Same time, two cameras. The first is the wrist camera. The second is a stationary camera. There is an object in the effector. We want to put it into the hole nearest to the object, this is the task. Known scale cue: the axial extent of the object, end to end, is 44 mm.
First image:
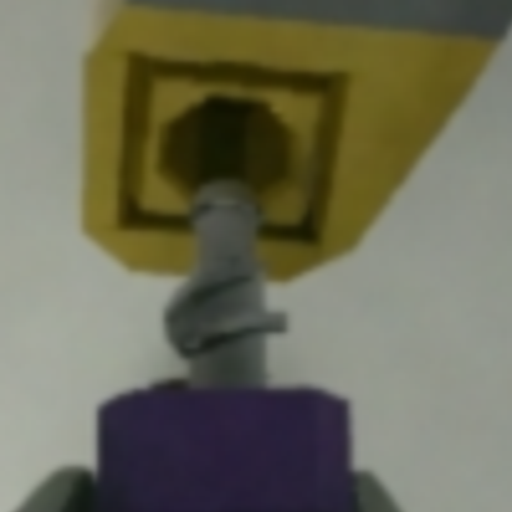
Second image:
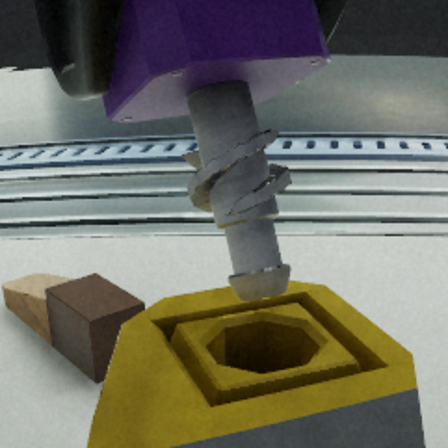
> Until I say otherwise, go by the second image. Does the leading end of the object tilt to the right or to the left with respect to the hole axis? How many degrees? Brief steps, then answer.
Leading end at (264, 297)
30 mm back along its center line: (202, 33)
If it were straight, that would be at (255, 13)
The difference has a component of 57.7 px to the left
At about 9.69 px/mm, that's 57.7 / 9.69 = 6.0 mm
Its tail end leans asin(6.0 / 30) = 12° that way, so its leading end points to the right
Answer: right, 12°

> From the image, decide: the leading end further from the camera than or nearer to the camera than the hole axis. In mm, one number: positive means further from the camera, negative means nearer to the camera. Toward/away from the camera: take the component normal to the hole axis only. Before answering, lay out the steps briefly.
The second image: leading end at (264, 297), hole at (263, 340)
The first image: leading end at (225, 191), hole at (228, 155)
Let g be the gap along the axis, d the offset away from the second image's camera, and s the offset to the right in the second image
s ≈ 0.1 mm
In the second image it looks 4.6 mm out along the axis: 0.88 g + 0.47 d = 4.6
In the first image it looks -0.3 mm across the axis (right is positive): -0.48 d - 0.88 s = -0.3
Solving: g = 5.0 mm, d = 0.4 mm
Answer: 0.4

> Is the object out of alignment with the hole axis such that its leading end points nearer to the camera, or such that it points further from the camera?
nearer

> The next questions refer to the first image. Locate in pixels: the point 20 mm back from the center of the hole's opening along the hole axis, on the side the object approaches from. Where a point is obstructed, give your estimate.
(230, 297)

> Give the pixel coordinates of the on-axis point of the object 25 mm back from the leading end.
(227, 448)

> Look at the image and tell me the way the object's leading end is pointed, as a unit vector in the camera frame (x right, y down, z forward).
[-0.02, -0.94, 0.34]

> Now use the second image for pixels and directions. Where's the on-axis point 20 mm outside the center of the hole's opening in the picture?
(260, 163)

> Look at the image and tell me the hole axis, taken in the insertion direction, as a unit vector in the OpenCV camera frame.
[0.08, 0.88, 0.46]

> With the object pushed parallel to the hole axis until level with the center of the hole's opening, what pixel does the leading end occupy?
(264, 338)

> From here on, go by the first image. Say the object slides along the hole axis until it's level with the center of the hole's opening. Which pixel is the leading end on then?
(225, 157)
